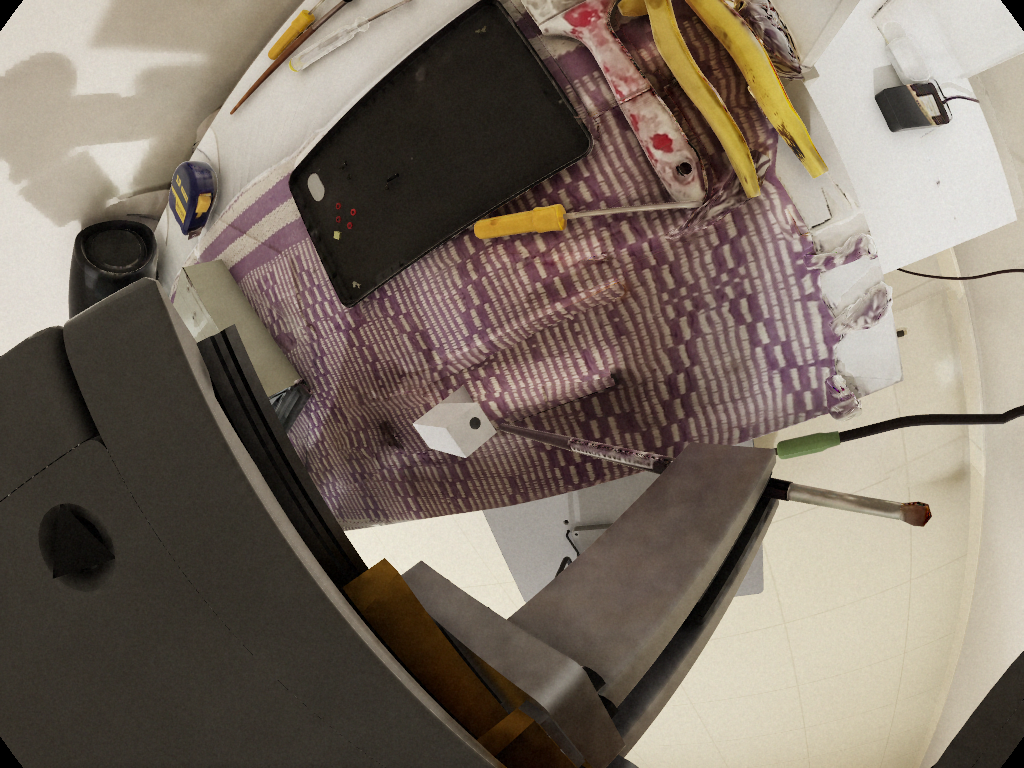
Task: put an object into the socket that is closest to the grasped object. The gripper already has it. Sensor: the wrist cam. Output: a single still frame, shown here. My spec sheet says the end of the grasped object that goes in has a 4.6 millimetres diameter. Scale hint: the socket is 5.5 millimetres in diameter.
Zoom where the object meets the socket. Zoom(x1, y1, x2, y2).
zoom(450, 380, 550, 480)
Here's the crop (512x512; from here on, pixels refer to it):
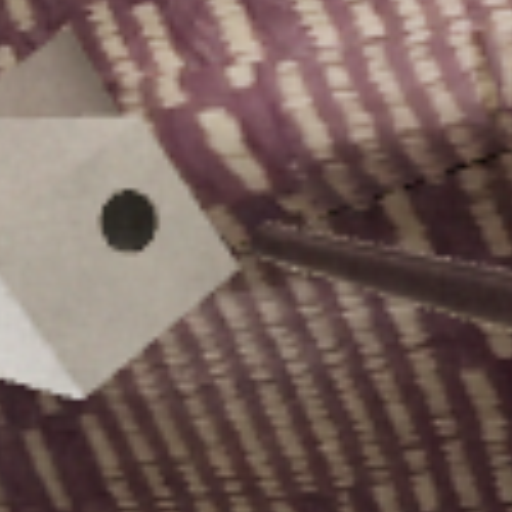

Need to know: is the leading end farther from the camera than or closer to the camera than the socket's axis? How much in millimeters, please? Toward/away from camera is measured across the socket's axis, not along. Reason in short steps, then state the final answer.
Leading end at (258, 239), socket at (128, 221)
Gap along the axis ≈ 10.8 mm
Pushed straight in, it lands at (207, 235)
Its miss has a component of 79.4 px farther from the camera
Scale that way ≈ 9.47 px/mm
Offset = 79.4 / 9.47 = 8.4 mm
Answer: 8.4 mm farther

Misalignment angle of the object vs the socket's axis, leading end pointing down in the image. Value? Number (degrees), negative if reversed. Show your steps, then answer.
Leading end at (258, 239)
30 mm back along its center line: (448, 285)
If it were straight, that would be at (430, 252)
The difference has a component of 32.3 px down in the image
At about 12.4 px/mm, that's 32.3 / 12.4 = 2.6 mm
Its tail end leans asin(2.6 / 30) = 5° that way, so its leading end points up in the image
Answer: -5

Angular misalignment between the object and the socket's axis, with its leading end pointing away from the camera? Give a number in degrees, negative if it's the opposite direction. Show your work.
If it were straight, the object would be seen about 27° from end-on
It's seen about 32° from end-on
Its tail end leans 32 - 27 = 5° farther from the camera, so its leading end points closer to the camera
Answer: -5

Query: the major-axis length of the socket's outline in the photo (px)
58

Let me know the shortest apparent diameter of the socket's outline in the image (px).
53

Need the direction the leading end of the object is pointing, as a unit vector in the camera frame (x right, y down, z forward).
[-0.53, -0.04, 0.85]
